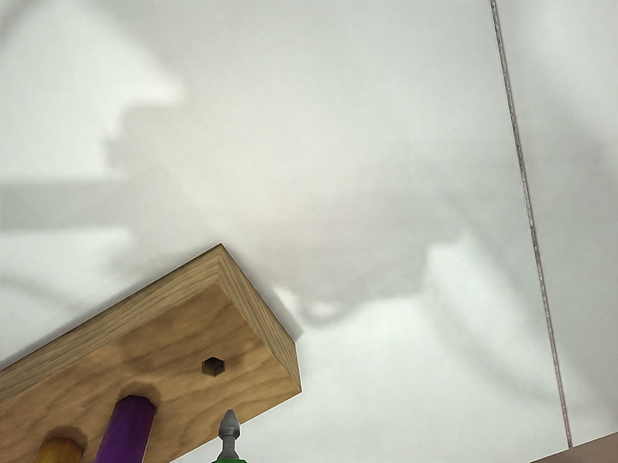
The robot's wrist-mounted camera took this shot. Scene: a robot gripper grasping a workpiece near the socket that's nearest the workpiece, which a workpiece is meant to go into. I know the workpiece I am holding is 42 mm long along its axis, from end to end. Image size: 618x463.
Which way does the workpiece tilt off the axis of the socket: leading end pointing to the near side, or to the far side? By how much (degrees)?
6° to the near side
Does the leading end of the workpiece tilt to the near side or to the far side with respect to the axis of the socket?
Near side
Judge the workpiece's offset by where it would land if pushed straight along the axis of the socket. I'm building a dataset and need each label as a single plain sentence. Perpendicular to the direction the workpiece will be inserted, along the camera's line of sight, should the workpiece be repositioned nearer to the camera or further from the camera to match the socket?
It should be repositioned further from the camera.
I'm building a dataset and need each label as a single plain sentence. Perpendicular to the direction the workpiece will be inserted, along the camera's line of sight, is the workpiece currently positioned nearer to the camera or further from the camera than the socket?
It is positioned nearer to the camera.
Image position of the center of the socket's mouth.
x=213, y=367
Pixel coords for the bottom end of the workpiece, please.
x=230, y=411
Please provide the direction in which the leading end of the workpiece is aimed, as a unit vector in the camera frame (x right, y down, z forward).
[-0.10, -0.50, 0.86]
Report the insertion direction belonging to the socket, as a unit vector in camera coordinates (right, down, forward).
[-0.11, -0.40, 0.91]
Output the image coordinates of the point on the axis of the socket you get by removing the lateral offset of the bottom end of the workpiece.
x=206, y=440
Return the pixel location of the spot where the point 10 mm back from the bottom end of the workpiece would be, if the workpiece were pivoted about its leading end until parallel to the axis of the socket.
x=228, y=445
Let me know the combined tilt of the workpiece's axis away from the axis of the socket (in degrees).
6
